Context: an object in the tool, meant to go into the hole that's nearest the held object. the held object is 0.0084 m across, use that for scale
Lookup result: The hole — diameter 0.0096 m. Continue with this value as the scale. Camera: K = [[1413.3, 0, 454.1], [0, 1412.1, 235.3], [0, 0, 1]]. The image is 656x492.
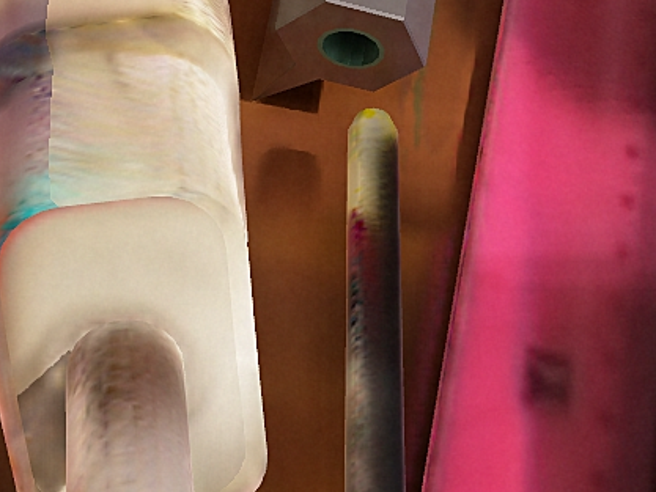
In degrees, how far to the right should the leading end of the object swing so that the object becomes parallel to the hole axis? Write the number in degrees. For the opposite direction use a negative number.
7
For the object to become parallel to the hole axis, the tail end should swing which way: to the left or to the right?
Left
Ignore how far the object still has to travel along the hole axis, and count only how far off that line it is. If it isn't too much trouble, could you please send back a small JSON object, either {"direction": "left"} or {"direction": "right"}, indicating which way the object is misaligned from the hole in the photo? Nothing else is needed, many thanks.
{"direction": "right"}
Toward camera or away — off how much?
8 mm away from the camera.
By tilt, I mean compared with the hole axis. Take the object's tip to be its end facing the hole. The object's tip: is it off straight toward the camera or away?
Away, by 10°.
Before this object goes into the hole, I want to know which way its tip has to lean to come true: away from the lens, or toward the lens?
Toward the lens
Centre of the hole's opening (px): (350, 48)
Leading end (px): (372, 120)
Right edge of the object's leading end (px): (394, 122)
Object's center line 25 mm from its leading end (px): (373, 241)
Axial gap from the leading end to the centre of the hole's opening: 8 mm
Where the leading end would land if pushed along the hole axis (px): (379, 80)
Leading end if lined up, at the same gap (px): (343, 89)
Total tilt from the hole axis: 12°
